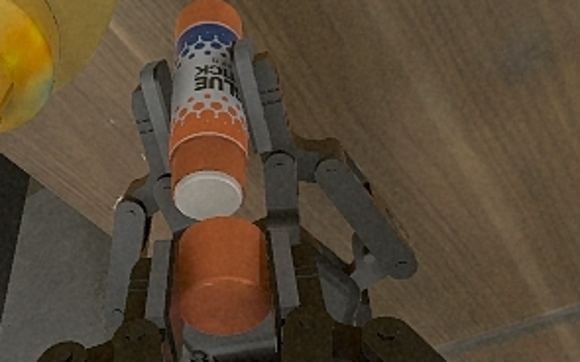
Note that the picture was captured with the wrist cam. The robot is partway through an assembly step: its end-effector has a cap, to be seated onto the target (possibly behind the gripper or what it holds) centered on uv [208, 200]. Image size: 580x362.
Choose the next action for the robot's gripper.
Tilt the cap's rear end 4° away from the camera, pivoting on its leading end. Shift the cap 4.2 mm left and 2.2 mm away from the camera. Then guide it straight on.
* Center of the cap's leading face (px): (222, 247)
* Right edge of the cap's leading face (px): (266, 246)
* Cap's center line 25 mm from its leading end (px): (224, 311)
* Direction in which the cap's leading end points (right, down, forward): [0.00, -0.78, 0.63]
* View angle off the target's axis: 48°
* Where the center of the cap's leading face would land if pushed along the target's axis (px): (221, 196)
